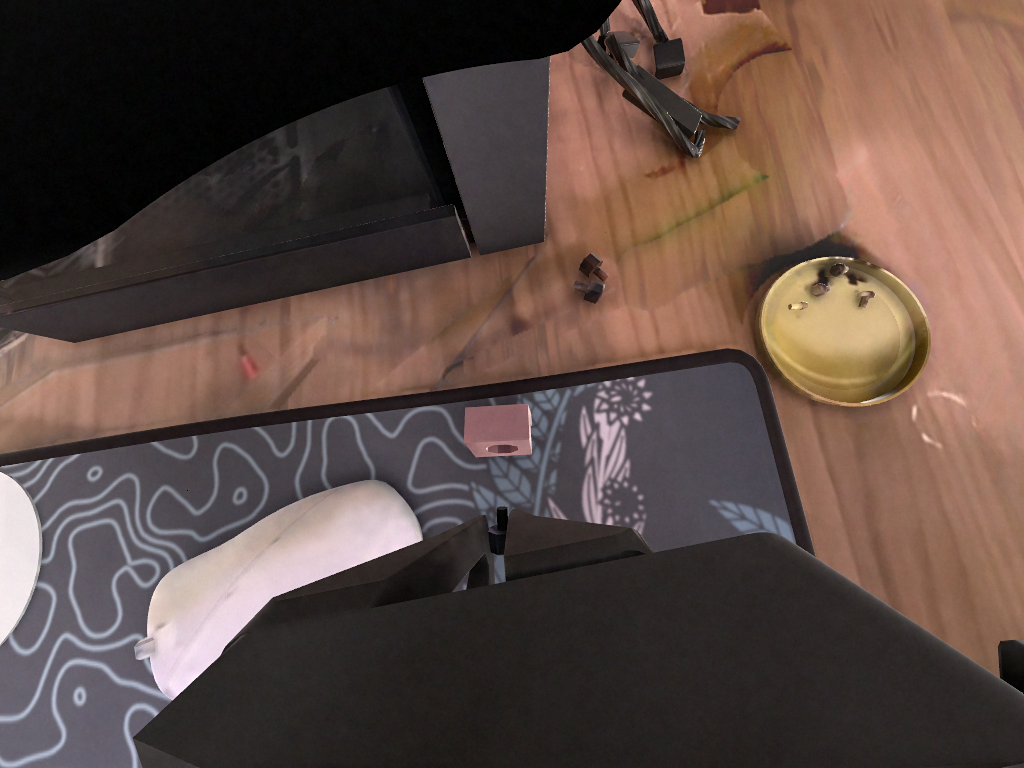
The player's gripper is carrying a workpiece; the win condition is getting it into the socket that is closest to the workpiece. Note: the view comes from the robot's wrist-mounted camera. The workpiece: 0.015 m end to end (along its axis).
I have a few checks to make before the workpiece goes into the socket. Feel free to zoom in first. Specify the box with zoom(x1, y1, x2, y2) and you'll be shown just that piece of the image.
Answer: zoom(430, 400, 610, 580)
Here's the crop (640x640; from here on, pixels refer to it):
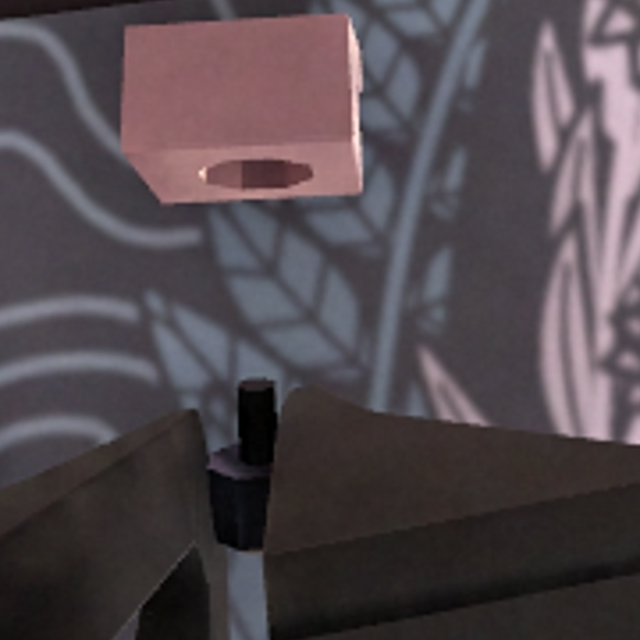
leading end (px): [256, 384]
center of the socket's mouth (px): [257, 175]
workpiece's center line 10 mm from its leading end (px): [260, 490]
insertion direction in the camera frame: [-0.03, -0.89, 0.45]
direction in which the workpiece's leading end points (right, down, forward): [-0.04, -1.00, 0.07]

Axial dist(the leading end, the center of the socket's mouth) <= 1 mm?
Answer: no
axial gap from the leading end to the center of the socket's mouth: 18.5 mm
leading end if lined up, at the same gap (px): [260, 374]

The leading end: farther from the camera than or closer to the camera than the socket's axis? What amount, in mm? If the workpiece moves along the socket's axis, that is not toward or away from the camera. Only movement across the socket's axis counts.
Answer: farther, 7.8 mm

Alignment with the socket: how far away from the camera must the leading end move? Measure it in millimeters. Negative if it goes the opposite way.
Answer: -7.8

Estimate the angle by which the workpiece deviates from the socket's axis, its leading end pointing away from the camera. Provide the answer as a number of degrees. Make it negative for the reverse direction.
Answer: -23

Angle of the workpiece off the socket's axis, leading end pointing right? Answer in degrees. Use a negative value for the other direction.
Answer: -1
